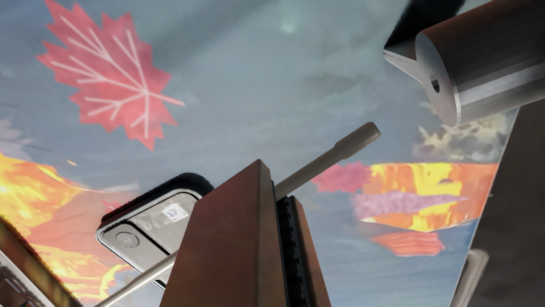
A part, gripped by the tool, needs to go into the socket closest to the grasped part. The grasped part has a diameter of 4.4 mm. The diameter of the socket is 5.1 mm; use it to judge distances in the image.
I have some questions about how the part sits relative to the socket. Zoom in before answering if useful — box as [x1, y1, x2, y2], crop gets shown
[250, 0, 480, 230]
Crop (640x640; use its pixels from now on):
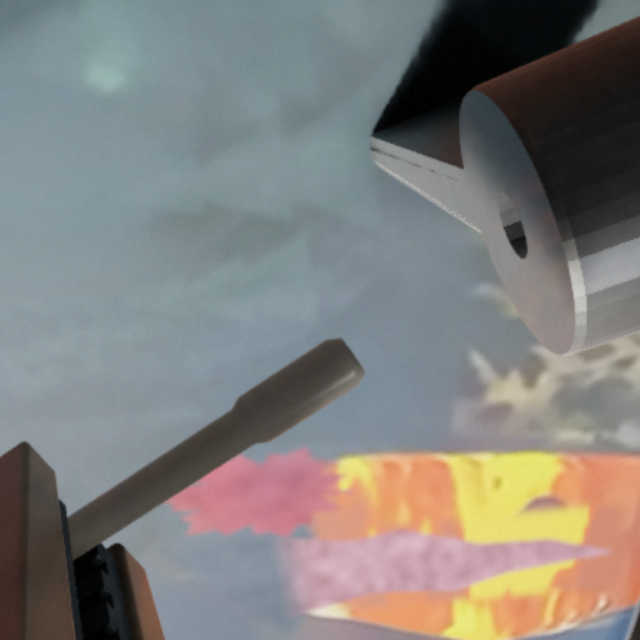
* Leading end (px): (352,355)
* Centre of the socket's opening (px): (512,225)
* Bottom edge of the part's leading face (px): (368,378)
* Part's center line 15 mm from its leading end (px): (191,459)
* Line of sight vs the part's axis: 86°
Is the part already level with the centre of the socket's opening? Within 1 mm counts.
No
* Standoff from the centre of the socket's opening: 13 mm
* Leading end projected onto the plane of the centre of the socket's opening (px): (527,293)
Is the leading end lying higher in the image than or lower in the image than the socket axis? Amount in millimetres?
5 mm lower
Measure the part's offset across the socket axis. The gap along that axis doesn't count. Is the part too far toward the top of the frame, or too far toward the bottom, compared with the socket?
Too far toward the bottom
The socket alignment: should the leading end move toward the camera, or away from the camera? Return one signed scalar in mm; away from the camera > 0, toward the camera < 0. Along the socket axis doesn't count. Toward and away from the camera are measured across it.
-3
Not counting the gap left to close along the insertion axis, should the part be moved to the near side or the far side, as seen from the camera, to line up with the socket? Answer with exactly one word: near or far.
near
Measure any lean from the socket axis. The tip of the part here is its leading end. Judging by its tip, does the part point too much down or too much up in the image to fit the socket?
up
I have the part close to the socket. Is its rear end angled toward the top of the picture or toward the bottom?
Bottom
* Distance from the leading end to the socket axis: 6 mm
